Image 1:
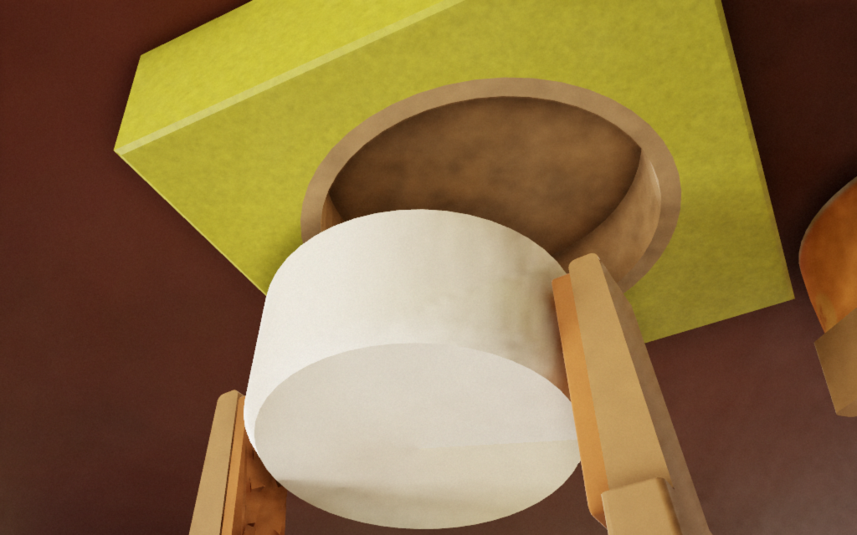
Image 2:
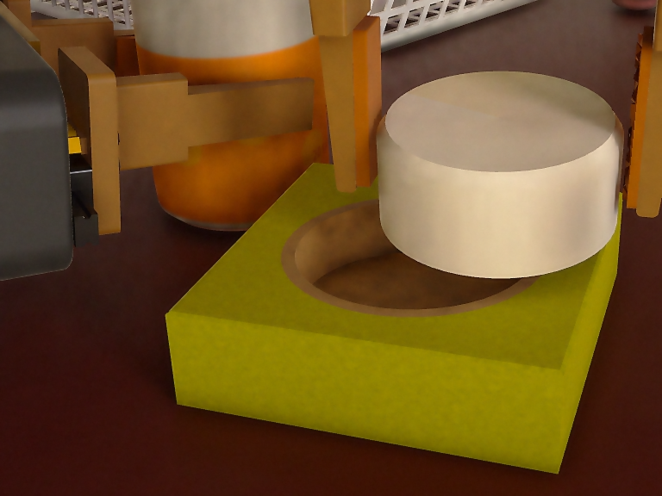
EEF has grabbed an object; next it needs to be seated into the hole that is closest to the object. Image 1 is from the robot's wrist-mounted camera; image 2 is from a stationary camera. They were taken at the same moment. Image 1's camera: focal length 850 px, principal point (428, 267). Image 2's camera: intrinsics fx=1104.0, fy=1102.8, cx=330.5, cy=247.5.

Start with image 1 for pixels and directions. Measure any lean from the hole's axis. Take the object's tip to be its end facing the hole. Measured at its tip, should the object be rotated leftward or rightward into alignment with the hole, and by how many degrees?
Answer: Leftward, 3°
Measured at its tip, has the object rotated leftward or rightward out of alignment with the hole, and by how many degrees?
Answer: Rightward, 3°
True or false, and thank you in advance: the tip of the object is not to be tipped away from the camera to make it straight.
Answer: True
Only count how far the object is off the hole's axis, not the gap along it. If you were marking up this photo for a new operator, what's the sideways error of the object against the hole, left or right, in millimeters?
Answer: Left, 12.3 mm
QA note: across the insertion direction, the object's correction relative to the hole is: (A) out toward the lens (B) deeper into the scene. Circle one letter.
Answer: A
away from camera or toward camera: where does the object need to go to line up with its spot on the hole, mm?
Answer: toward camera, 14.1 mm
